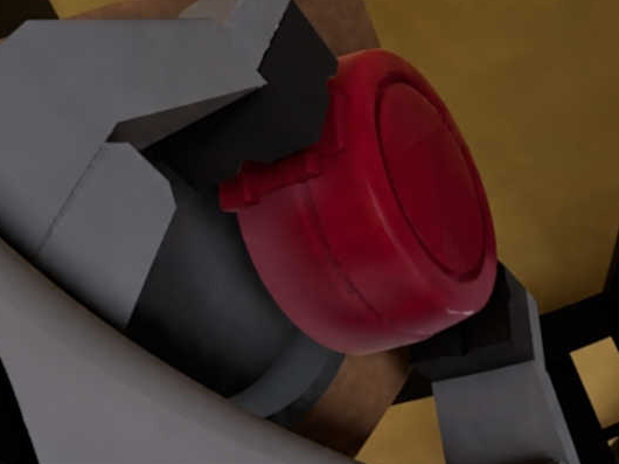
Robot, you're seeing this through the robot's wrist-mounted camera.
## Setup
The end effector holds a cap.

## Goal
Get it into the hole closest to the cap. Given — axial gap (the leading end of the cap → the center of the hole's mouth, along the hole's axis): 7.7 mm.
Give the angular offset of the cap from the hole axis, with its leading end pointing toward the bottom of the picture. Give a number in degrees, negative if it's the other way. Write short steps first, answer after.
Leading end at (329, 212)
10 mm back along its center line: (384, 191)
If it were straight, that would be at (383, 207)
The difference has a component of 16.6 px toward the top of the picture
At about 6.93 px/mm, that's 16.6 / 6.93 = 2.4 mm
Its tail end leans asin(2.4 / 10) = 14° that way, so its leading end points toward the bottom of the picture
So: 14
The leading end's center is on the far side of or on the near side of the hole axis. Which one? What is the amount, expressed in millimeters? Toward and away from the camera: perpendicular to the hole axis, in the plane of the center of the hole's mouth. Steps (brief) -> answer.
Leading end at (329, 212), hole at (243, 274)
Gap along the axis ≈ 7.7 mm
Pushed straight in, it lands at (293, 214)
Its miss has a component of 51.5 px to the far side
Scale that way ≈ 4.83 px/mm
Offset = 51.5 / 4.83 = 10.7 mm
So: Far side, 10.7 mm
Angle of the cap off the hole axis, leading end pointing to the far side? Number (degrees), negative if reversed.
-7
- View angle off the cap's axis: 58 degrees
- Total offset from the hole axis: 14.2 mm
